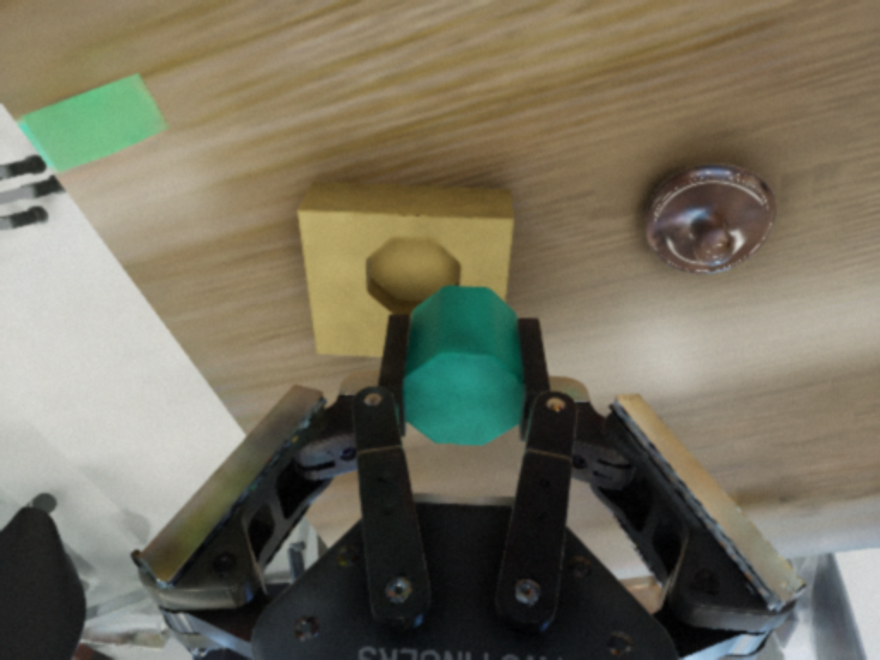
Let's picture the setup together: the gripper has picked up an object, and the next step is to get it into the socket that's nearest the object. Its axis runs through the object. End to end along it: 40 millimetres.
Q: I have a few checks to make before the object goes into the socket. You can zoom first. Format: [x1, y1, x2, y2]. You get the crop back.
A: [260, 170, 560, 470]
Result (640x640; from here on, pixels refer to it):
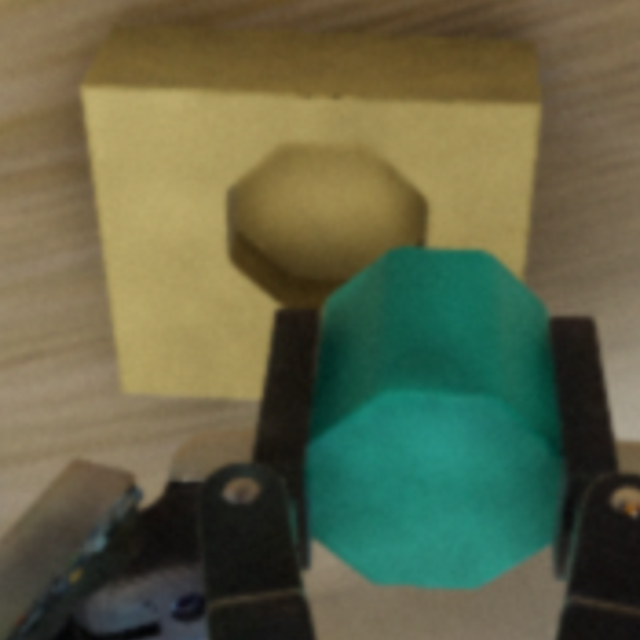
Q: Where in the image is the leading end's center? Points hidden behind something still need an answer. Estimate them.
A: (433, 341)
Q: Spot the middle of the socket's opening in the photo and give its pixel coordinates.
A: (326, 231)
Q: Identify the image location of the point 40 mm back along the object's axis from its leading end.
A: (431, 497)
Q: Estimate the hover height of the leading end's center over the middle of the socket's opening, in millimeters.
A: 33.8 mm
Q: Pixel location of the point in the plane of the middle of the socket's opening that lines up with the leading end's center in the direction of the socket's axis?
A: (437, 236)
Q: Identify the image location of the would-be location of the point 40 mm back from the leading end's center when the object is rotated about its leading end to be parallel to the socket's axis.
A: (428, 507)
